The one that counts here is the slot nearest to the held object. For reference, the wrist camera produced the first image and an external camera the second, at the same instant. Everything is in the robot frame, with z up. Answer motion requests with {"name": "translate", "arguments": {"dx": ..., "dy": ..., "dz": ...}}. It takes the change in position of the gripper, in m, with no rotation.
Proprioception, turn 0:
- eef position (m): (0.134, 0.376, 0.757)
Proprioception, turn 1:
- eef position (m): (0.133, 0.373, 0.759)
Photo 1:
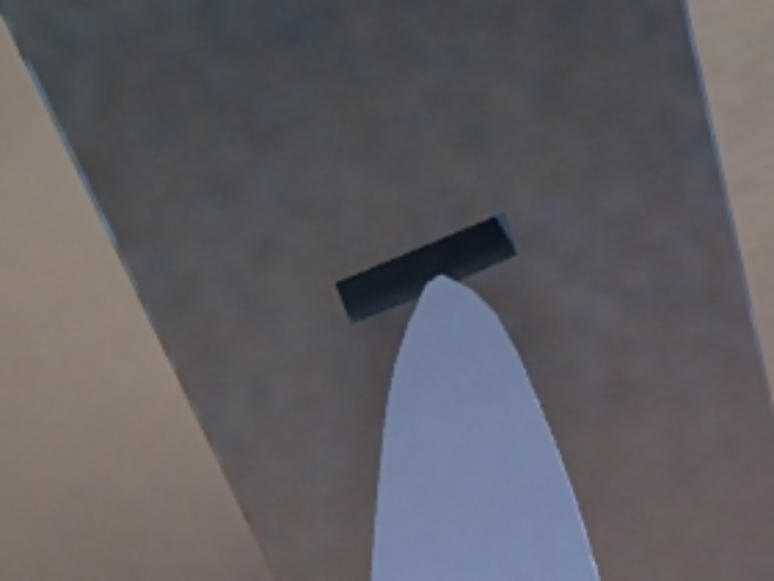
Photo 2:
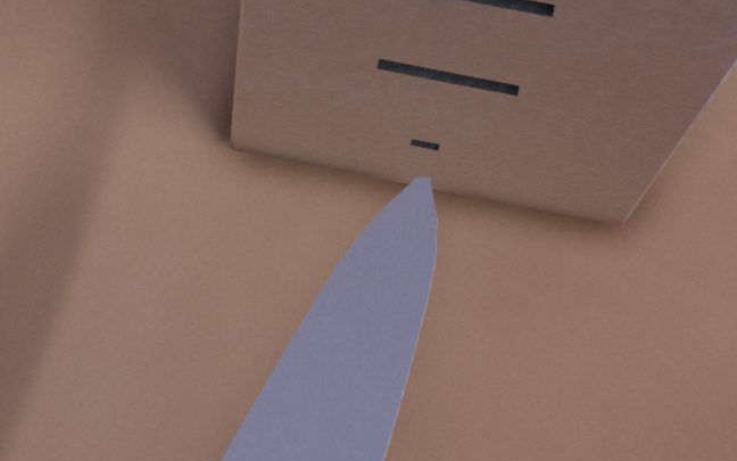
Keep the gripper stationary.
{"name": "translate", "arguments": {"dx": 0.000, "dy": 0.000, "dz": 0.000}}
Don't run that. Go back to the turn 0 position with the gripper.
{"name": "translate", "arguments": {"dx": 0.001, "dy": 0.003, "dz": -0.002}}
